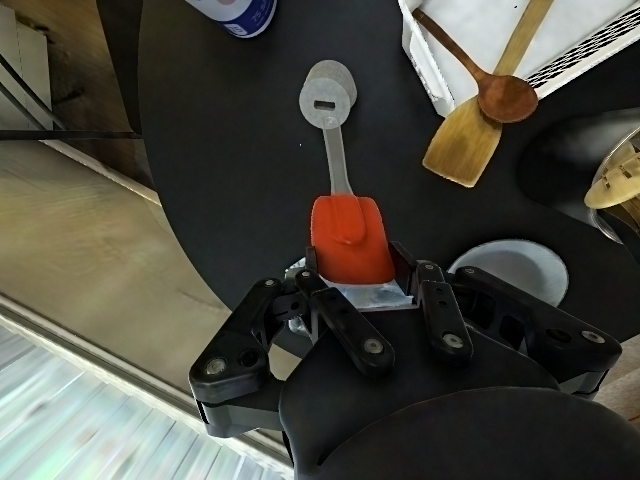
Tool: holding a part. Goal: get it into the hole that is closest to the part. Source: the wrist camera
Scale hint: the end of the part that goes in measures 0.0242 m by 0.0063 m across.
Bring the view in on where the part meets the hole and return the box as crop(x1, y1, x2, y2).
crop(280, 80, 380, 180)
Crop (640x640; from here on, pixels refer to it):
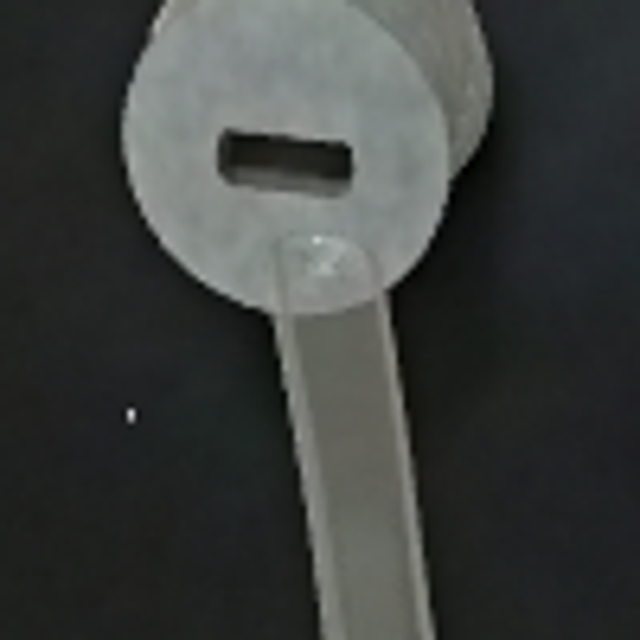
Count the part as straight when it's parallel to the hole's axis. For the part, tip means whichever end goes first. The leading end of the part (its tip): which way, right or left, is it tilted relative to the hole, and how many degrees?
Left, 11°
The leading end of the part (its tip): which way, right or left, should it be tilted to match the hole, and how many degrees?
Right, 11°
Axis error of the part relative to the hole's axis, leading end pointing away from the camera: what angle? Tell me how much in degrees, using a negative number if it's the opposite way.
14
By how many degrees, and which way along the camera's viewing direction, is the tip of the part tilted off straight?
14° away from the camera
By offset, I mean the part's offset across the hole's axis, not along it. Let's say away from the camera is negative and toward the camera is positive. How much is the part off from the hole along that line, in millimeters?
-4.8 mm
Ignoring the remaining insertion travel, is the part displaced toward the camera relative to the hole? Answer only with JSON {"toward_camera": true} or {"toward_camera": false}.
{"toward_camera": false}
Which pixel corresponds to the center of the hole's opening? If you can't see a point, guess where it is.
x=284, y=164
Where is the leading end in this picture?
x=316, y=242
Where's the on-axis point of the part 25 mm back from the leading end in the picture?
x=326, y=295
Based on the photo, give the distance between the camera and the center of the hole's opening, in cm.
35.9 cm
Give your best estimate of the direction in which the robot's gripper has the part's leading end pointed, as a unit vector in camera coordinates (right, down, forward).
[-0.05, -0.76, 0.65]
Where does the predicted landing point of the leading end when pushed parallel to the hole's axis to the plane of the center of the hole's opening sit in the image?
x=327, y=204
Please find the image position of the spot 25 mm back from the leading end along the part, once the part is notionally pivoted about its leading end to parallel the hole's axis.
x=295, y=317
